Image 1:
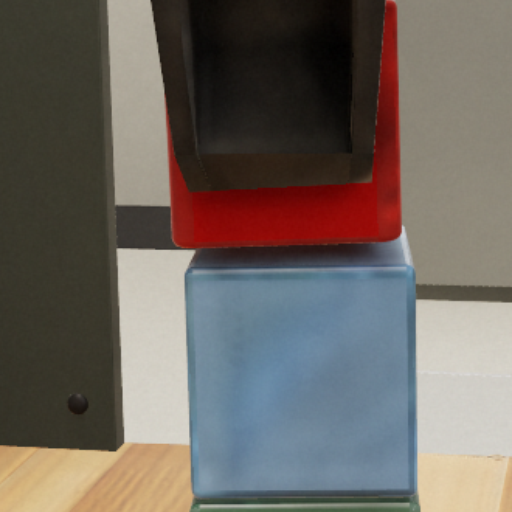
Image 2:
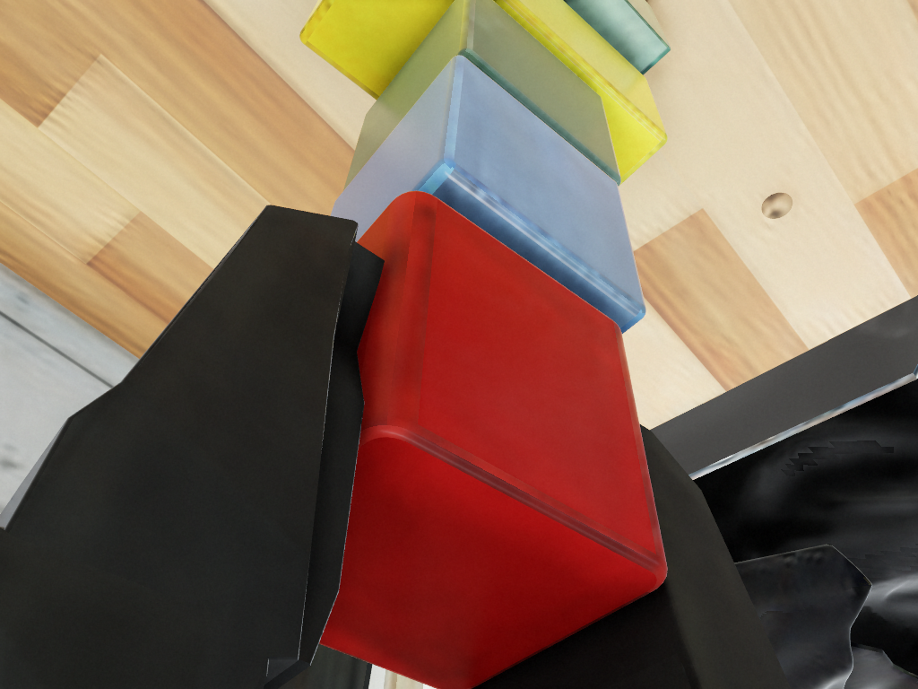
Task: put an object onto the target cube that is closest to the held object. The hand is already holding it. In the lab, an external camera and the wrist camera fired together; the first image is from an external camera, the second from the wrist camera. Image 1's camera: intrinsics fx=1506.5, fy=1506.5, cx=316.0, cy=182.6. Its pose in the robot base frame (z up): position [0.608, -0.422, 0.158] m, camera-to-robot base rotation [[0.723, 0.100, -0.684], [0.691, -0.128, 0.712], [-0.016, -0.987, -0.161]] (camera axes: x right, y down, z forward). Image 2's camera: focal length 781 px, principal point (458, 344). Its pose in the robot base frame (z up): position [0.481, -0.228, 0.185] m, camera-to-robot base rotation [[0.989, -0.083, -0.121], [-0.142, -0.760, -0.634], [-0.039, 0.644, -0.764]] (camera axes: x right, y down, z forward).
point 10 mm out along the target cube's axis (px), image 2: (463, 387)
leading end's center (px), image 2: (442, 341)
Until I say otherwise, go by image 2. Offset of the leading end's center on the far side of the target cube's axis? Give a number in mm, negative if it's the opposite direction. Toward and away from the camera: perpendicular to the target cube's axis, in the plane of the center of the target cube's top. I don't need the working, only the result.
+0.3
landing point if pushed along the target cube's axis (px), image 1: (289, 241)
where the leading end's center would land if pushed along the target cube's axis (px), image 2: (443, 326)
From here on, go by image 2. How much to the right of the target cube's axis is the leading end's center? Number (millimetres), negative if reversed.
-2.5
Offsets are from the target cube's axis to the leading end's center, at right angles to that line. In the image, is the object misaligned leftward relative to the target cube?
Yes
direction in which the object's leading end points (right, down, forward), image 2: [0.03, -0.67, 0.75]
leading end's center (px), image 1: (289, 221)
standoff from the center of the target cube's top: 2.7 mm
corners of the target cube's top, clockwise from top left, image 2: (444, 157), (653, 316), (481, 450), (286, 334)
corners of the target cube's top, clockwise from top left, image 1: (203, 224), (407, 222), (416, 266), (181, 269)
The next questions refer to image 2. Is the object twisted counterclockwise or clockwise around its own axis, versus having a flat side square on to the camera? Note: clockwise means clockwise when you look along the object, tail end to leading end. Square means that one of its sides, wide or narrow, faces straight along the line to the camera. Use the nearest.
clockwise
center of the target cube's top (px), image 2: (466, 326)
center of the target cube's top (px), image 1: (302, 244)
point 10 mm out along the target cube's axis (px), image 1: (301, 169)
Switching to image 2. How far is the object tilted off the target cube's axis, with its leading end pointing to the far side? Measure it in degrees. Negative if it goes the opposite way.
-2
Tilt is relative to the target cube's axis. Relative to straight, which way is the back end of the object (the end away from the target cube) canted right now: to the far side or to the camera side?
Far side
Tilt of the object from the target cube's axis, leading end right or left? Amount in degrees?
left, 1°
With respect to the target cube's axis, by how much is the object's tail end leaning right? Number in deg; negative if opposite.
+1
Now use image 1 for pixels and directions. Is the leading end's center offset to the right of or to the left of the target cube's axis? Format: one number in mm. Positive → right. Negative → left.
-1.7
